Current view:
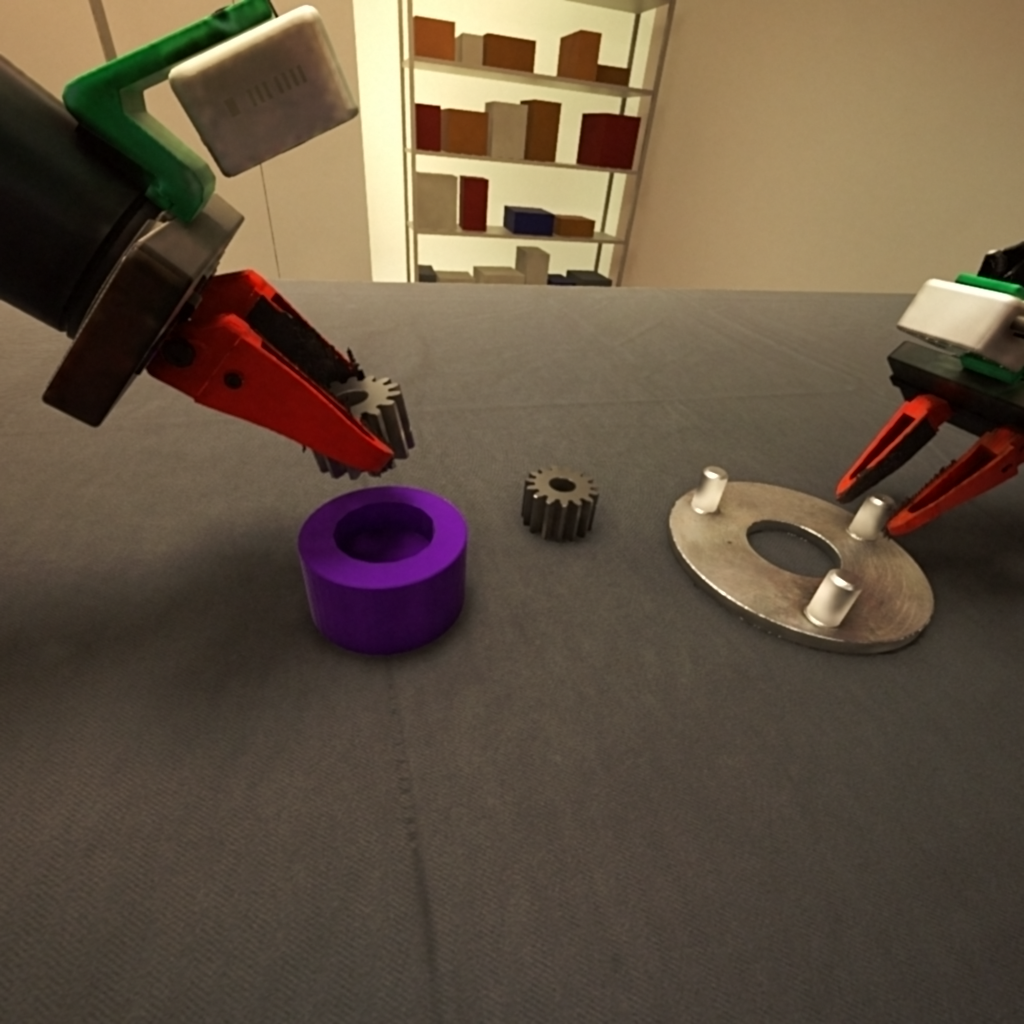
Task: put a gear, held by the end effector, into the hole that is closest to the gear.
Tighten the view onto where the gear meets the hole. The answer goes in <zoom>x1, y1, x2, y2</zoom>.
<zoom>210, 320, 490, 600</zoom>
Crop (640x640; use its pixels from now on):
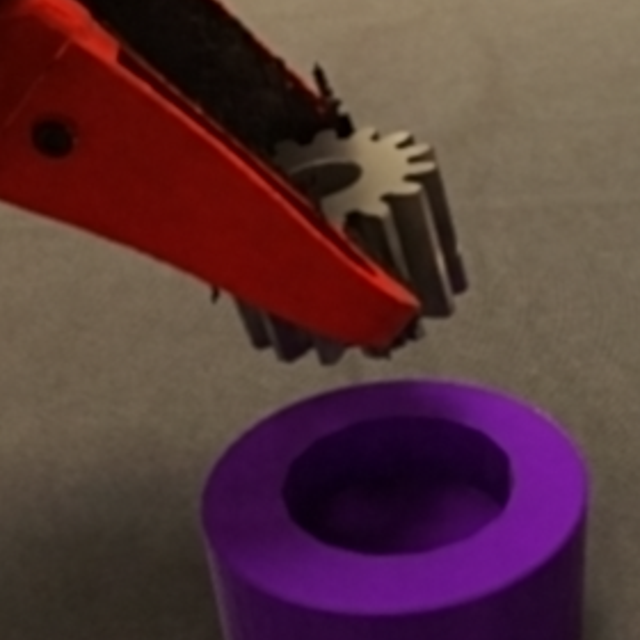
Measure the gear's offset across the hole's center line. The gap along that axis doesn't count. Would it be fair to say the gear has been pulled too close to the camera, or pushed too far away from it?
pushed
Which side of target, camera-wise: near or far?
Far.
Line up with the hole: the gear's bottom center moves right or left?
Right
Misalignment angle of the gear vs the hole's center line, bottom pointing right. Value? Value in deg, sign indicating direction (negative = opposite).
+10.8
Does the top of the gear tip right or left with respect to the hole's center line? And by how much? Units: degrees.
10.8° left
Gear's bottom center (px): (357, 301)
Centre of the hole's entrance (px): (400, 480)
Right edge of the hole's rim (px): (514, 470)
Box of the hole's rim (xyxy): [282, 415, 514, 554]
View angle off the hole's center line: 52.3°
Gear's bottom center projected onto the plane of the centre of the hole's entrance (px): (368, 414)
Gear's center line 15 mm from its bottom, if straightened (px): (351, 229)
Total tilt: 10.8°
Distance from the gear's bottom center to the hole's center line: 23.3 mm
